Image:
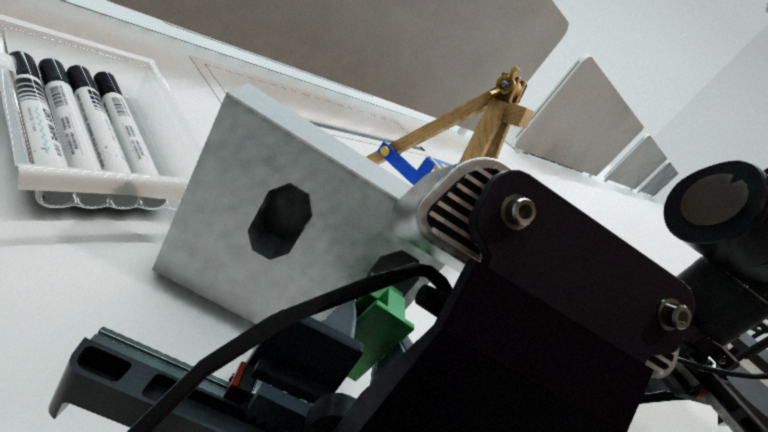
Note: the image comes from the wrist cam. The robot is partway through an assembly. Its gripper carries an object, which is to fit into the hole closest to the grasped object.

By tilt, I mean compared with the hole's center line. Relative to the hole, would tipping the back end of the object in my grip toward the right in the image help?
No

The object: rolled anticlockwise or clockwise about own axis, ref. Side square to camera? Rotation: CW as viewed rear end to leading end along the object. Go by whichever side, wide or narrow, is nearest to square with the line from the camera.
Clockwise

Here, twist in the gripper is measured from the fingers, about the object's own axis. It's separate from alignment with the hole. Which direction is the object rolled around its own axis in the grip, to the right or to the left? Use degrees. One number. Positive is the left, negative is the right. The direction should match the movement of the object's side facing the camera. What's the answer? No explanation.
-7

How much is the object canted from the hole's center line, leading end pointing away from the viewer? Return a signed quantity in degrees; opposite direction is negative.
1

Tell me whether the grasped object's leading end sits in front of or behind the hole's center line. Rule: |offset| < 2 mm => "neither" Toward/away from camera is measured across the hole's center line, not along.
Behind

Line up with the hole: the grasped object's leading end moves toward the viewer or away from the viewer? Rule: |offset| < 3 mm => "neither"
Toward
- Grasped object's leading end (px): (371, 298)
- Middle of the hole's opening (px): (386, 284)
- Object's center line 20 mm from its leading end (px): (367, 324)
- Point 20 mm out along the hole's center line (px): (382, 310)
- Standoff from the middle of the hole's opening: 4 mm
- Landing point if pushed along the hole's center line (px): (372, 293)
